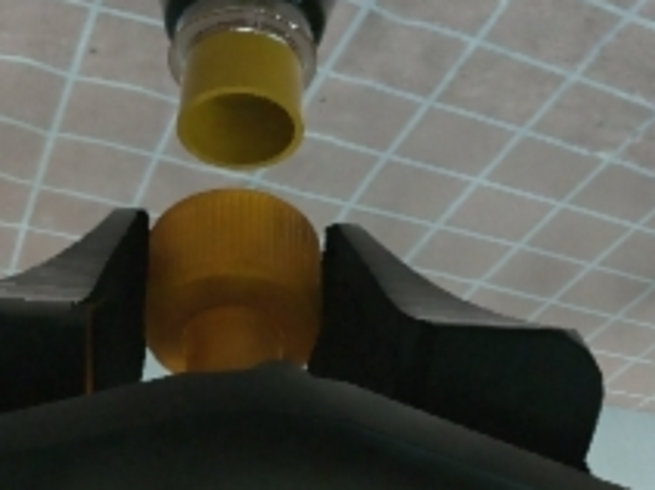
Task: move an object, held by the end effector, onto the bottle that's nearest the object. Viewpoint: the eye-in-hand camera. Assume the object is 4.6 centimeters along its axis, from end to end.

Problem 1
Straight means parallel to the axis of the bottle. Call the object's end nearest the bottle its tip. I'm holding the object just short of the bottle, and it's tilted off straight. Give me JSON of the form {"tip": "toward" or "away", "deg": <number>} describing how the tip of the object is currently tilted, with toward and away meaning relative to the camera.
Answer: {"tip": "away", "deg": 12.8}
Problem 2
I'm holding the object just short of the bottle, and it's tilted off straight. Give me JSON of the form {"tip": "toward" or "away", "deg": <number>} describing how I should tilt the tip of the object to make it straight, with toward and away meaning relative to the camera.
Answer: {"tip": "toward", "deg": 12.8}
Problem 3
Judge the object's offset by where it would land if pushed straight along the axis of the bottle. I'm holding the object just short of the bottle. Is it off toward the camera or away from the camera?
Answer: It's off toward the camera.
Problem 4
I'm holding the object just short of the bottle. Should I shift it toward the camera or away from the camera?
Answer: I should shift it away from the camera.
